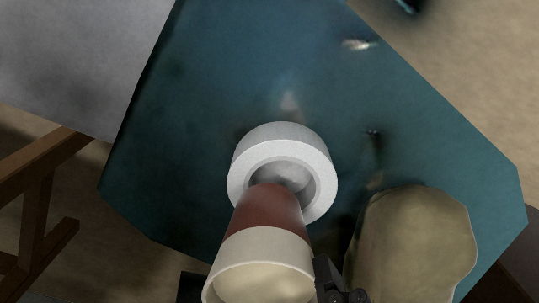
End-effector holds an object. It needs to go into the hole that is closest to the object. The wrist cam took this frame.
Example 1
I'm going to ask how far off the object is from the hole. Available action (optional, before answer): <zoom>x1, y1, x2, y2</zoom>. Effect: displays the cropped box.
<zoom>180, 73, 410, 303</zoom>
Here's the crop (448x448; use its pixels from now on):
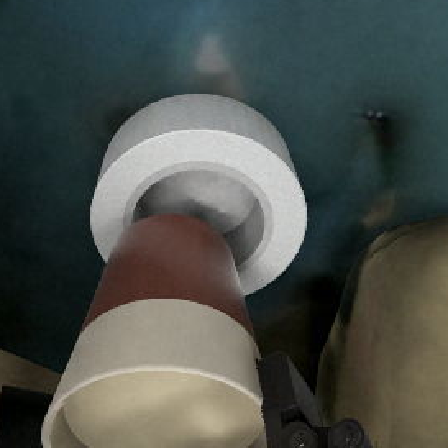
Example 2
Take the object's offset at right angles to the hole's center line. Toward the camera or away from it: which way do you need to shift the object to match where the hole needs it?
Toward
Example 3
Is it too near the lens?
No
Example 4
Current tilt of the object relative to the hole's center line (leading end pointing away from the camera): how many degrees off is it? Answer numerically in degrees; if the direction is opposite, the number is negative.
1
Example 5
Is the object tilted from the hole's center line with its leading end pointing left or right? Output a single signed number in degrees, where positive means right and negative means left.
0
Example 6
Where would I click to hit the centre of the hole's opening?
x=198, y=226
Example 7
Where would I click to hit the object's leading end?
x=171, y=258
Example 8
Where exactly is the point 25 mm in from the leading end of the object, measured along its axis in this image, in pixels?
x=169, y=307
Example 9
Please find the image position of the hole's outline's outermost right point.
x=264, y=227
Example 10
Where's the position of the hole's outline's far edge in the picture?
x=196, y=277
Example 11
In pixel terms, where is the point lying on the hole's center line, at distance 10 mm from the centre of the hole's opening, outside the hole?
x=198, y=242
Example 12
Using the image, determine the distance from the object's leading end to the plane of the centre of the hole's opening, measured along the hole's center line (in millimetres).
9.6
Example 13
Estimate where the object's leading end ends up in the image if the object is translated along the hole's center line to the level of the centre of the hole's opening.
x=172, y=242
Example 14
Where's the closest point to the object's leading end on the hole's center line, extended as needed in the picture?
x=198, y=242
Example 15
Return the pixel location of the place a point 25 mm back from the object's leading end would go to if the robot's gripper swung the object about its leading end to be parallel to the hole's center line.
x=169, y=307
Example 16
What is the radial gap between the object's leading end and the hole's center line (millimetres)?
13.0
